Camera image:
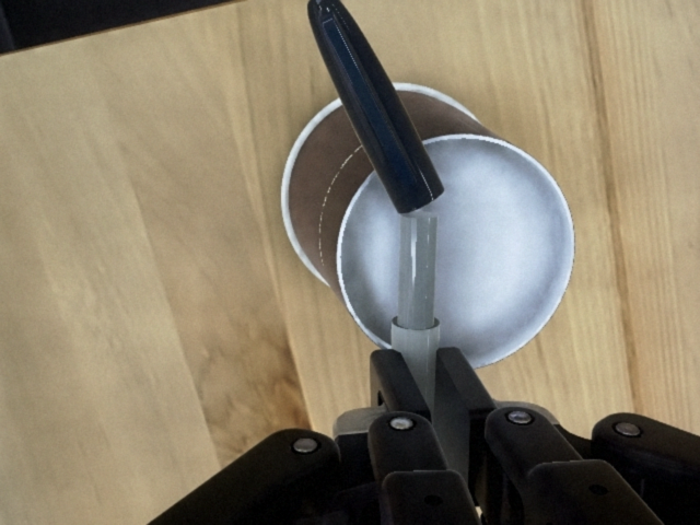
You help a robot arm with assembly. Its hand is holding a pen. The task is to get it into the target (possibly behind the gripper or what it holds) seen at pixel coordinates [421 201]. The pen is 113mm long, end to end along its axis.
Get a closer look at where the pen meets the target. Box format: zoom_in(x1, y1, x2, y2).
zoom_in(360, 170, 530, 340)
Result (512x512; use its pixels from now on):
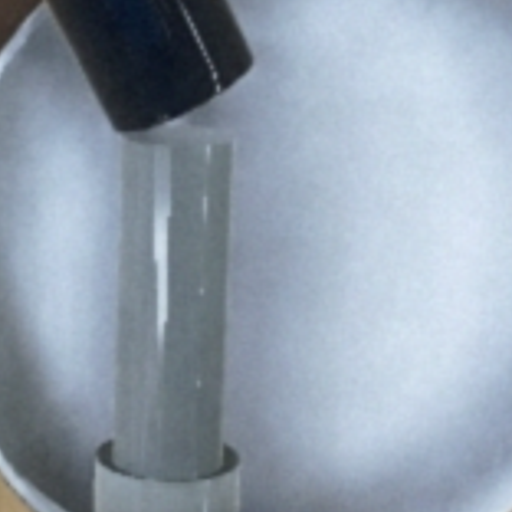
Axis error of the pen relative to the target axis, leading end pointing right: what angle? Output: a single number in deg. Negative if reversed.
28
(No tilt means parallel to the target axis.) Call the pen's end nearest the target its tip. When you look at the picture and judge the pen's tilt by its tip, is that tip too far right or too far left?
The tip is too far right.
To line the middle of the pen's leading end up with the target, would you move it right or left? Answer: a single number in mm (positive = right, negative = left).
2
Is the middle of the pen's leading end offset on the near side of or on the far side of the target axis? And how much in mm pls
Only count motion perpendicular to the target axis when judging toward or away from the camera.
0 mm
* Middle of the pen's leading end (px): (177, 135)
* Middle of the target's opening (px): (184, 95)
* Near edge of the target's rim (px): (191, 108)
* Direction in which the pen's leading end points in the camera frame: [0.01, -0.97, -0.25]
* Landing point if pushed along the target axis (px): (162, 106)
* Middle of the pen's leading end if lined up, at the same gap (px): (198, 124)
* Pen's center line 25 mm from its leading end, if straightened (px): (312, 401)
